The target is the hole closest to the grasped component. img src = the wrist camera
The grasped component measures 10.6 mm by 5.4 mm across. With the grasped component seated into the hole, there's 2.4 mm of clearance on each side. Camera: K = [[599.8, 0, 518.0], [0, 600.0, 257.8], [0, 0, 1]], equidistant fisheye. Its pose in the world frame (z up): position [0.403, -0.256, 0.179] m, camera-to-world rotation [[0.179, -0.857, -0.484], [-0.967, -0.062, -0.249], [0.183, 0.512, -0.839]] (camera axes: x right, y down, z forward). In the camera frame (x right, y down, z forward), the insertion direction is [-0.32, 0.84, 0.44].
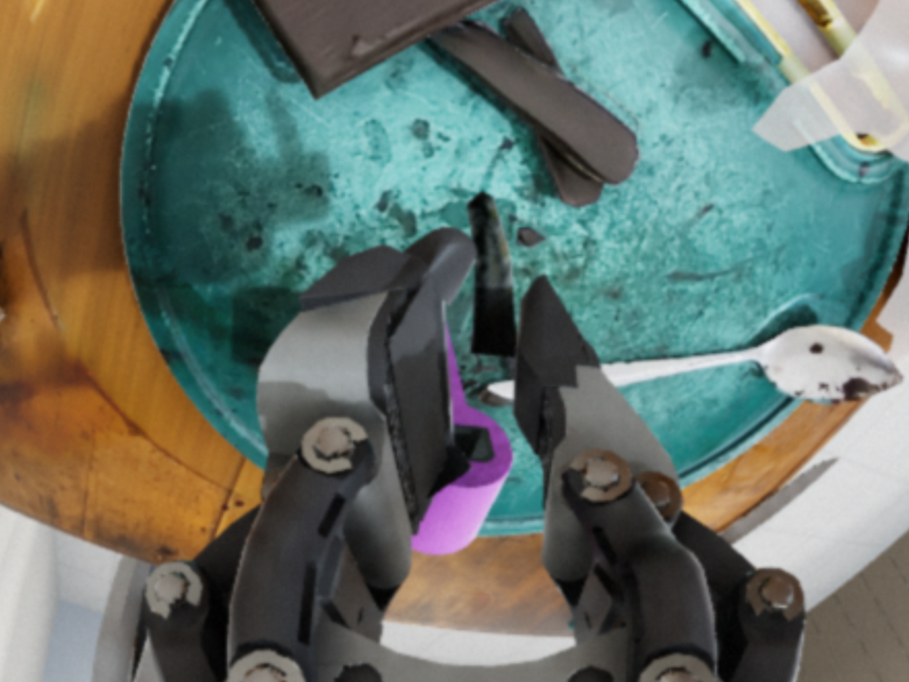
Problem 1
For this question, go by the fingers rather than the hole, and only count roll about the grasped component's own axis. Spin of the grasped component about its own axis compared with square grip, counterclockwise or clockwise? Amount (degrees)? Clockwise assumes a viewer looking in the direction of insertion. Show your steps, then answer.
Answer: Across its leading end, its midline runs from (470, 349) to (517, 351)
Square in the fingers, that would run from (470, 351) to (517, 350)
So it's rolled about 6° clockwise
So: 6 deg clockwise

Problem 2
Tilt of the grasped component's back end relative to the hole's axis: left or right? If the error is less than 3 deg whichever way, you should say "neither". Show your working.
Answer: Leading end at (493, 350)
30 mm back along its center line: (486, 238)
If it were straight, that would be at (539, 236)
The difference has a component of 47.7 px left
At about 5.07 px/mm, that's 47.7 / 5.07 = 9.4 mm
Its back end leans asin(9.4 / 30) = 18° that way, so its leading end points right
So: Left

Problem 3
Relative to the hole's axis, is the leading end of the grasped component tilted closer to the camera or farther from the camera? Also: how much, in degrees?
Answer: 11 deg farther

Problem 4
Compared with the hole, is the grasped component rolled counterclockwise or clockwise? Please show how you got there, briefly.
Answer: Across its leading end, its midline runs from (470, 349) to (517, 351)
Matched to the hole, that would run from (470, 354) to (516, 347)
So it's rolled about 16° clockwise
So: Clockwise

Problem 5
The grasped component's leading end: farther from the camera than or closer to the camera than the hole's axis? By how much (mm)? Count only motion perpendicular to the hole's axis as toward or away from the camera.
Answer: 0.5 mm farther

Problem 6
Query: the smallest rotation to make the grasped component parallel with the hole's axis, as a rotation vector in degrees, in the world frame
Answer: [0, 3, -21]

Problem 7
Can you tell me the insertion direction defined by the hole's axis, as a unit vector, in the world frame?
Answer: [-0.99, 0.15, 0.00]

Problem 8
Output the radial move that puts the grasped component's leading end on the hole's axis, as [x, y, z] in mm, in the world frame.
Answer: [0.0, 0.2, 0.5]

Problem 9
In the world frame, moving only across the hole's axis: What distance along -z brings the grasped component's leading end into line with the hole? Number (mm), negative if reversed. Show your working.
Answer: Move right ≈ 0.0 mm, along [-0.14, -0.92, 0.38]
Move farther from the camera ≈ -0.5 mm, along [-0.06, -0.37, -0.93]
z: 0.0 × 0.38 + -0.5 × -0.93 = 0.5 mm
So: -0.5

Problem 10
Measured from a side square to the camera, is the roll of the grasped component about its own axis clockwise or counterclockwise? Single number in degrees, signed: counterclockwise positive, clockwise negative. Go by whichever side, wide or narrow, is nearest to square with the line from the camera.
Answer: -9
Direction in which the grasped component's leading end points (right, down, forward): [0.02, 0.82, 0.57]
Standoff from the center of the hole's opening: 30.4 mm
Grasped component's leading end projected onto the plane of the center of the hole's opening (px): (457, 440)
